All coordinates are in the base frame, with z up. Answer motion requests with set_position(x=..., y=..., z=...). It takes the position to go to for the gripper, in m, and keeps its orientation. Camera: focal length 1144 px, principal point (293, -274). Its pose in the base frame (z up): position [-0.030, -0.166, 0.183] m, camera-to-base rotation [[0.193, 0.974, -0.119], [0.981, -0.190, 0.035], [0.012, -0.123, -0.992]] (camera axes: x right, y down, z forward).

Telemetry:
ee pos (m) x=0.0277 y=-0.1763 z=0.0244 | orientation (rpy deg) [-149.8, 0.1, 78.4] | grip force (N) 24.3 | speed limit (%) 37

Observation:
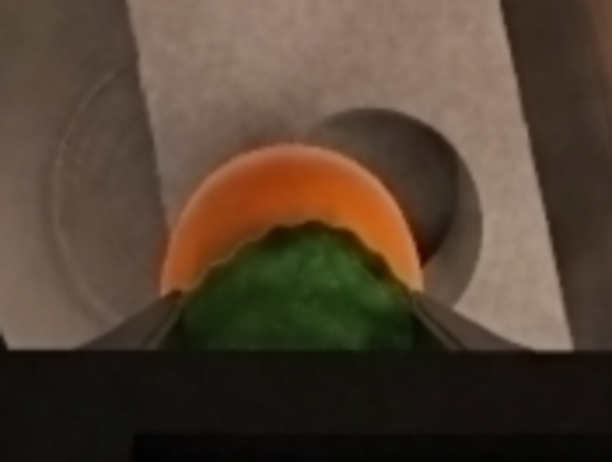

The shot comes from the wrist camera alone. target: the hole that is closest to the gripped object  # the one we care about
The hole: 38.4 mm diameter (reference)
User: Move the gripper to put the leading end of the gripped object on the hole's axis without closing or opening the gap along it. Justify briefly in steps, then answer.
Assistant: Now at x=0.0277 y=-0.1763 z=0.0244
Move by x=0.0021 y=0.0132 z=0.0000
x: 0.0277 + 0.0021 = 0.0298
y: -0.1763 + 0.0132 = -0.1631
z: 0.0244 + 0.0000 = 0.0244
Final answer: set_position(x=0.0298, y=-0.1631, z=0.0244)
